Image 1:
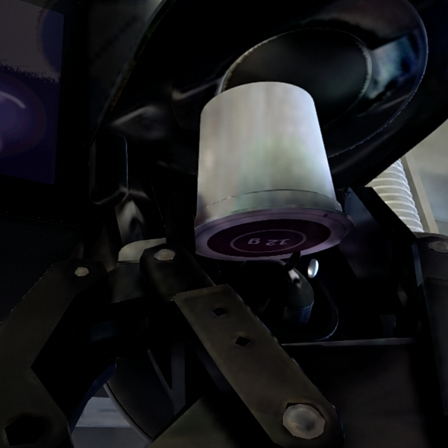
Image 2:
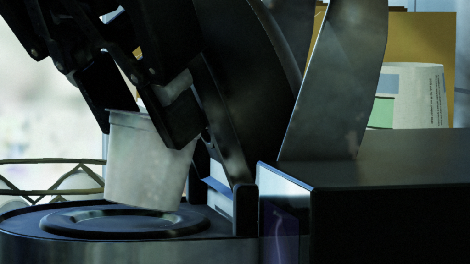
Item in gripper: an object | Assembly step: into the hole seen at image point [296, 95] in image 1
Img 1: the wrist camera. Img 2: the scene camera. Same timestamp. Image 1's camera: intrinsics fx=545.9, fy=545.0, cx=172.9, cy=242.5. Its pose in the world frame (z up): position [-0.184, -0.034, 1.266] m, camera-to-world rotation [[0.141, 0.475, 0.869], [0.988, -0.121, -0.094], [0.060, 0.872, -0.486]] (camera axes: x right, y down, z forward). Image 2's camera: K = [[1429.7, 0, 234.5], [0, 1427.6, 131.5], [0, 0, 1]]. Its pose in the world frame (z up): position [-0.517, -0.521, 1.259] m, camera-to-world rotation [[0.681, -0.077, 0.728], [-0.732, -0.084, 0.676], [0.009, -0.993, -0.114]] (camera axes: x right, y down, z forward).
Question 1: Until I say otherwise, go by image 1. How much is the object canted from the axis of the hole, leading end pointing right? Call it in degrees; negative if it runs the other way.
5
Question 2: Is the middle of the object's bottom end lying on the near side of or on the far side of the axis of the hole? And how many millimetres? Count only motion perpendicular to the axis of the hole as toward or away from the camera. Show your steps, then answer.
Image 1: leading end at (256, 112), hole at (296, 95)
Image 2: leading end at (140, 205), hole at (125, 217)
Let g be the gap along the axis, d the offset away from image 1's camera, and s the offset to the right in image 1
s ≈ -13.9 mm
In image 1 it looks 1.7 mm out along the axis: 0.74 g + 0.67 d + 0.03 s = 1.7
In image 2 it looks 5.8 mm out along the axis: 0.98 g + 0.14 d + 0.11 s = 5.8
Solving: g = 8.3 mm, d = -6.1 mm
So: 6.1 mm to the near side
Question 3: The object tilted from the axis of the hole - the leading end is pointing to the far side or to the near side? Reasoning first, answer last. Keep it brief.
If it were straight, the object would be seen about 49° from end-on
It's seen about 60° from end-on
Its tail end leans 60 - 49 = 11° to the far side, so its leading end points to the near side
So: near side
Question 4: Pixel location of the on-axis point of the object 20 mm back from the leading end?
(261, 167)
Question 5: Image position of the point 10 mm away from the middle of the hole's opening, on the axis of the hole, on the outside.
(301, 117)
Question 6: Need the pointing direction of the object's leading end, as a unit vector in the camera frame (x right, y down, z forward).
[-0.04, -0.95, 0.30]
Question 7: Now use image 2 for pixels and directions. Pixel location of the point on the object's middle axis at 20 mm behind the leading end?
(147, 165)
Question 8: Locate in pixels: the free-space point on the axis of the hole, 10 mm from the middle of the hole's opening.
(125, 198)
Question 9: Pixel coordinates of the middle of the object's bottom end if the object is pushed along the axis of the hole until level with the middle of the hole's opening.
(140, 222)
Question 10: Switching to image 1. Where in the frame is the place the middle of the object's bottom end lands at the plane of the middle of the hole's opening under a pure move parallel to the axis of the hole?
(253, 93)
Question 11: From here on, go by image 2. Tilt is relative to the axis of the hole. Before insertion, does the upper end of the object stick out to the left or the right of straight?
right
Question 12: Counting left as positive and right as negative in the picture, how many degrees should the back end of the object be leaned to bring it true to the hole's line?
10°
